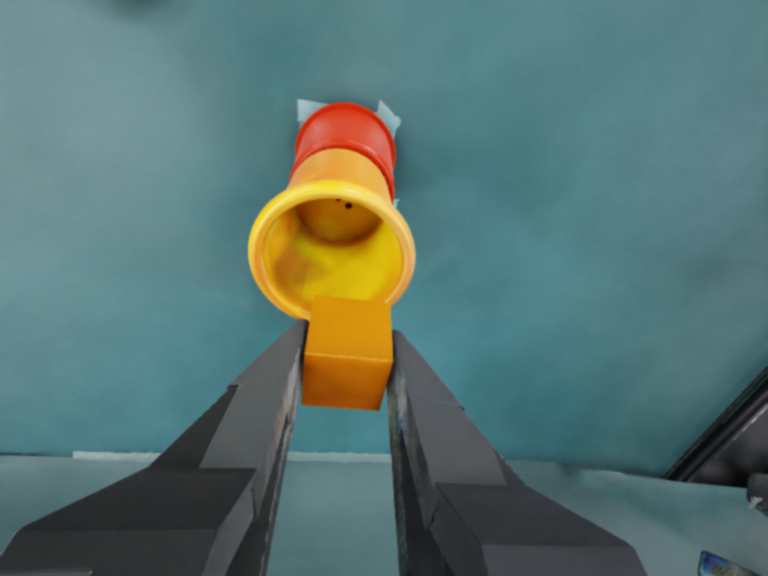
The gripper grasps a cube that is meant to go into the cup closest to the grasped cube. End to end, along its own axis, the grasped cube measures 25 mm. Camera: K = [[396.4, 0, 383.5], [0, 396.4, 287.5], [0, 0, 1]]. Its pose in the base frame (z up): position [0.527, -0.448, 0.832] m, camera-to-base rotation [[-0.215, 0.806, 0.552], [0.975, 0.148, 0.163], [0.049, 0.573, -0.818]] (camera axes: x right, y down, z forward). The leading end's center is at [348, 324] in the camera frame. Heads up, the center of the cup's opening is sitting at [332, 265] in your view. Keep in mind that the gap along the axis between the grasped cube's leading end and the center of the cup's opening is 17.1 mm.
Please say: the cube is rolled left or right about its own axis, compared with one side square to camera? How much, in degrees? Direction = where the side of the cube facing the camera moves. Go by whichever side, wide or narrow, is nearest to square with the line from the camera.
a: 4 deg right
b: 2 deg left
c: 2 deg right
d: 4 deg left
a
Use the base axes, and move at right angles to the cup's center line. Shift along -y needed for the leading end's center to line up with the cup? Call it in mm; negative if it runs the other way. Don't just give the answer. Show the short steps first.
Move right ≈ -7.0 mm, along [-0.10, 1.00, 0.00]
Move to the far side ≈ -12.4 mm, along [1.00, 0.10, 0.00]
y: -7.0 × 1.0 + -12.4 × 0.1 = -8.2 mm
Final answer: 8.2
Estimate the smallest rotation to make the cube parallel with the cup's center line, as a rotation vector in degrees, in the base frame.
[0, -5, 0]
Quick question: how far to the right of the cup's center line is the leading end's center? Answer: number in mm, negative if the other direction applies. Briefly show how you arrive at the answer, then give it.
Leading end at [348, 324], cup at [332, 265]
Gap along the axis ≈ 17.1 mm
Pushed straight in, it lands at [349, 295]
Its miss has a component of 19.2 px right
Scale that way ≈ 2.75 px/mm
Offset = 19.2 / 2.75 = 7.0 mm
Final answer: 7.0
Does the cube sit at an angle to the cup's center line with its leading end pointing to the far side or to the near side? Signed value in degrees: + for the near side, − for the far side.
5
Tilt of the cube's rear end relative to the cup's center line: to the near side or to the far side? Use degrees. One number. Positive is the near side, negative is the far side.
-5
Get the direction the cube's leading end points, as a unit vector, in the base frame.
[-0.08, 0.01, -1.00]
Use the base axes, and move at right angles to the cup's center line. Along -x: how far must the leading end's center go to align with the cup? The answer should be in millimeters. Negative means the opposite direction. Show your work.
Move right ≈ -7.0 mm, along [-0.10, 1.00, 0.00]
Move to the far side ≈ -12.4 mm, along [1.00, 0.10, 0.00]
x: -7.0 × -0.1 + -12.4 × 1.0 = -11.7 mm
Final answer: 11.7
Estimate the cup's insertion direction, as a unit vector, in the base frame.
[0.00, 0.00, -1.00]
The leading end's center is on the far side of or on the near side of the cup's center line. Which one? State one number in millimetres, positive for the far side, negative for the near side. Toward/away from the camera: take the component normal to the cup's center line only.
12.4
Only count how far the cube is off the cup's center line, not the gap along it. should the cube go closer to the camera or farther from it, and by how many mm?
closer to the camera, 12.4 mm
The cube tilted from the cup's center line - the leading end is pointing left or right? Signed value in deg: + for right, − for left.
1
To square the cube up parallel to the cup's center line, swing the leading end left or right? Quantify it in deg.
left, 1 deg
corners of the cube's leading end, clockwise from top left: [314, 293], [390, 302], [378, 352], [310, 345]
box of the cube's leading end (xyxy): [310, 293, 390, 352]
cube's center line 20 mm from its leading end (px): [345, 371]
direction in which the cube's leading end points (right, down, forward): [-0.02, -0.64, 0.77]
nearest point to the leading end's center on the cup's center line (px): [329, 294]
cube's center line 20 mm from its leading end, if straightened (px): [347, 368]
